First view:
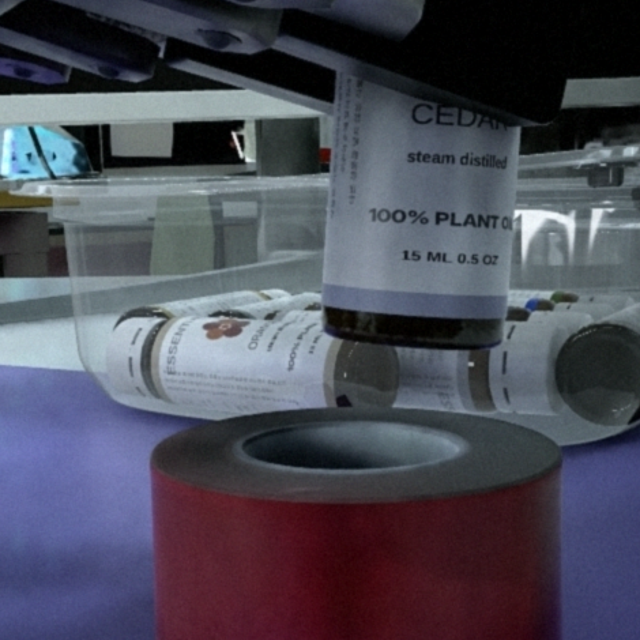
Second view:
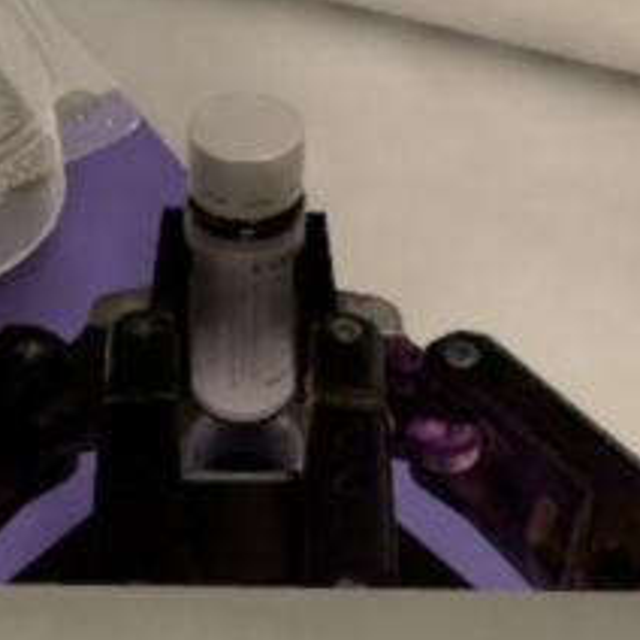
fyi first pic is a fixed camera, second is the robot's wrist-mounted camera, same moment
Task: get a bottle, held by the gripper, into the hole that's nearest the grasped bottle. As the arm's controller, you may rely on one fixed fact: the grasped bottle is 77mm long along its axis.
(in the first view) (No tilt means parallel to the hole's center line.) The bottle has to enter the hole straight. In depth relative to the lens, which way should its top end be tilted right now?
Toward the lens

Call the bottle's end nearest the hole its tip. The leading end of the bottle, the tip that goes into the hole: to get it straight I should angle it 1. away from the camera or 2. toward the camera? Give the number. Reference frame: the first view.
1

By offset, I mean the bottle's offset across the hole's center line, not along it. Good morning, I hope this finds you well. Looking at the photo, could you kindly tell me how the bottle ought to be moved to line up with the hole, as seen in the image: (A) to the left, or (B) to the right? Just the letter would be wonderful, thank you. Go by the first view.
A

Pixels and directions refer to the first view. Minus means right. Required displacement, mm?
8 mm

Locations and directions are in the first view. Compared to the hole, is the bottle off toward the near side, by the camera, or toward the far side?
Toward the far side, 5 mm.

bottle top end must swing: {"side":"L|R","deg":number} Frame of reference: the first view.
{"side":"L","deg":5}

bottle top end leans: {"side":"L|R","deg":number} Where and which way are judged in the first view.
{"side":"R","deg":5}
